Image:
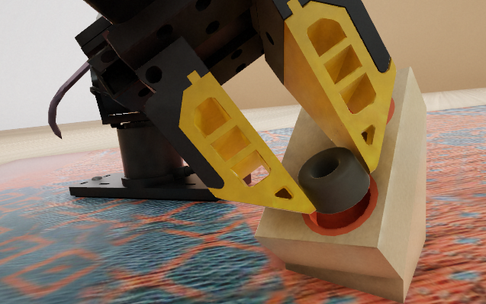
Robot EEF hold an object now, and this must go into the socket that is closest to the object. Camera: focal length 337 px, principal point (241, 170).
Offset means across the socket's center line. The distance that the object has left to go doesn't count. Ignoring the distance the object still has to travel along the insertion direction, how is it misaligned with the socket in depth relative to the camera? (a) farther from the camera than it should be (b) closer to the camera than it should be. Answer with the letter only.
b
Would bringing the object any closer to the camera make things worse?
Yes
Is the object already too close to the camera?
Yes
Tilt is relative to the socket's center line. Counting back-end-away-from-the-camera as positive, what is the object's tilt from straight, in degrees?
11 degrees
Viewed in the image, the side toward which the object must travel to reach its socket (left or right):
Left
